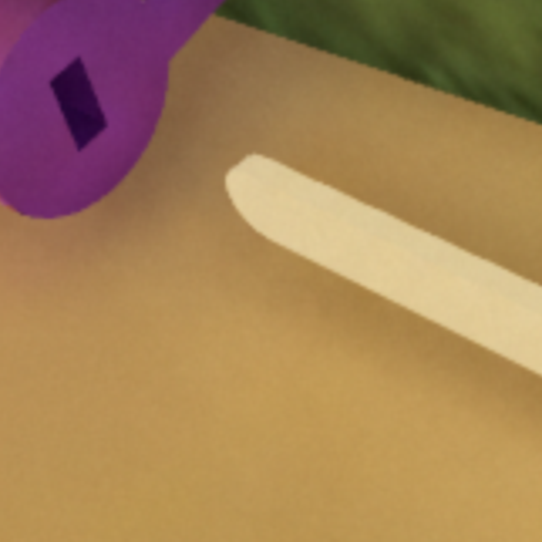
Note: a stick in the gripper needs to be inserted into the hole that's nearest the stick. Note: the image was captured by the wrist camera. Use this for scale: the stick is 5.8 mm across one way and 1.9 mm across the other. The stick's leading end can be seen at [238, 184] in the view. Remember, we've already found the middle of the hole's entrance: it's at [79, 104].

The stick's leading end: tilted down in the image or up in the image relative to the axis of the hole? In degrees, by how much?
down, 1°
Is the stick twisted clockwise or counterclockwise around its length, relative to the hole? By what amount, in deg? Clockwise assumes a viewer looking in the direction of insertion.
clockwise, 3°
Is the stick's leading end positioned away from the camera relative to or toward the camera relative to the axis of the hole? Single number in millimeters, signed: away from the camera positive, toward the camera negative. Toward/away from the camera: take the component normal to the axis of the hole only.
3.6
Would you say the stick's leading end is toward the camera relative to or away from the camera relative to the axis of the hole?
away
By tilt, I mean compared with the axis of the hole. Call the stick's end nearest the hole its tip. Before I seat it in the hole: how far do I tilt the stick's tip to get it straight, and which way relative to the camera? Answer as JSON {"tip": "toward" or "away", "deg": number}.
{"tip": "toward", "deg": 7}
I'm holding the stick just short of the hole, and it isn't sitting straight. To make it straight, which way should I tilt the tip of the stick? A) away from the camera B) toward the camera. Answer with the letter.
B
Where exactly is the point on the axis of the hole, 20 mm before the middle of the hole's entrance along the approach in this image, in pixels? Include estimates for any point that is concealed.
[284, 209]
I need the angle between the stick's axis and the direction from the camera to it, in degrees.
46°
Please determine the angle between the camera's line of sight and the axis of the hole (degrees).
48°
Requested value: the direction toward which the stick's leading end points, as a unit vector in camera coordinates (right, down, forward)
[-0.69, -0.33, 0.64]
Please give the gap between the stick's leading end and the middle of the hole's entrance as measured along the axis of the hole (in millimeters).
12.9 mm
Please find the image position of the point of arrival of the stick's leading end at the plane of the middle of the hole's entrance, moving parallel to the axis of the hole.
[110, 118]
